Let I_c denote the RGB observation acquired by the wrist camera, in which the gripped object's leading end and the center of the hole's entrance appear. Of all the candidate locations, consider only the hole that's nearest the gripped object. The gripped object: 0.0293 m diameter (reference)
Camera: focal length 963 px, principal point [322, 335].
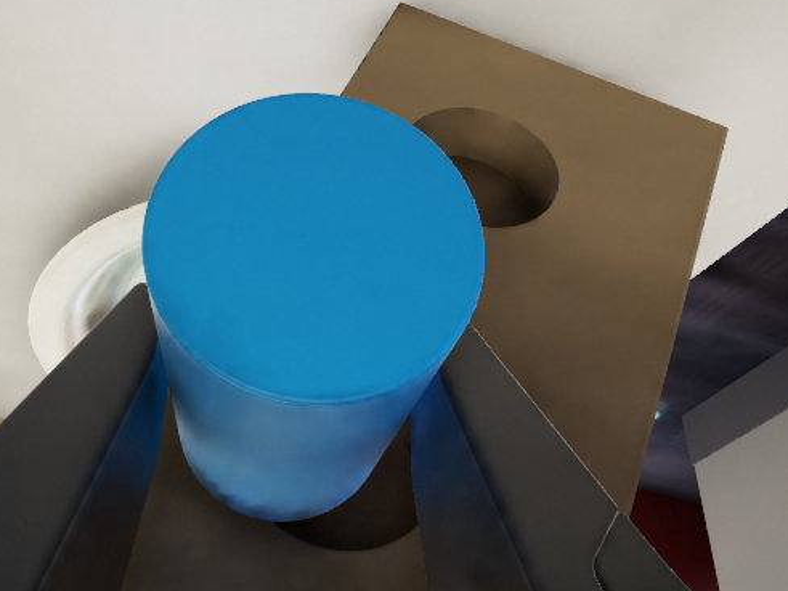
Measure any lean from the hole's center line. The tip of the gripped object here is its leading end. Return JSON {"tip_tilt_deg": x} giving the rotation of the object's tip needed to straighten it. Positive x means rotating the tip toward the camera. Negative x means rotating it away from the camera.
{"tip_tilt_deg": 15}
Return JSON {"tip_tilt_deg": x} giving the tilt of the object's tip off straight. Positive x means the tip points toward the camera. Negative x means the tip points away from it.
{"tip_tilt_deg": -15}
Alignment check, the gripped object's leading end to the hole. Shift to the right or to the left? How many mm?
Right, 10 mm
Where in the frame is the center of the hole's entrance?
[342, 452]
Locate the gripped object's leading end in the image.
[282, 418]
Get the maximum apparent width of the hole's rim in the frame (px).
207 px
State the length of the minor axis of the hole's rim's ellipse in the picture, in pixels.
182 px
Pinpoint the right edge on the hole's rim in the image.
[442, 479]
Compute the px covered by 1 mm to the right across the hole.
6.8
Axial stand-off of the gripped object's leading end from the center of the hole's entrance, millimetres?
6 mm
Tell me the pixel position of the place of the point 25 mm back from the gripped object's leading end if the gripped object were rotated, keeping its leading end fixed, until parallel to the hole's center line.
[302, 318]
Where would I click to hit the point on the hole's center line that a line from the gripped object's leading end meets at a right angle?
[348, 434]
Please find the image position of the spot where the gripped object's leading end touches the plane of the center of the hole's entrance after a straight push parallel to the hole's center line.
[278, 437]
